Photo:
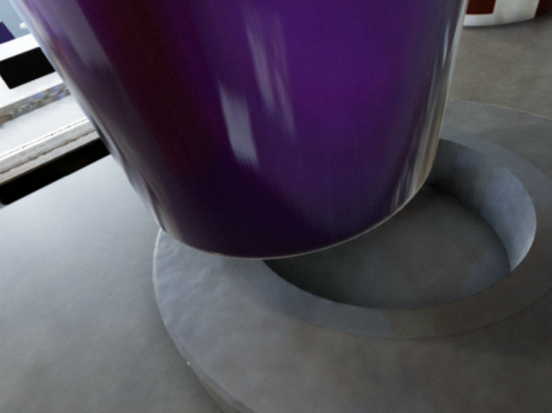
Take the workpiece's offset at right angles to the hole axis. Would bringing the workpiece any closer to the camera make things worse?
Yes

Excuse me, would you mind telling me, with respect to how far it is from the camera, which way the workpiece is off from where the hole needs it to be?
Too near the camera

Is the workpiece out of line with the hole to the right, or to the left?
left

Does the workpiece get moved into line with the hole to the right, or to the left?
right

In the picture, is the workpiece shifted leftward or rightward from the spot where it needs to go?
It's shifted leftward.
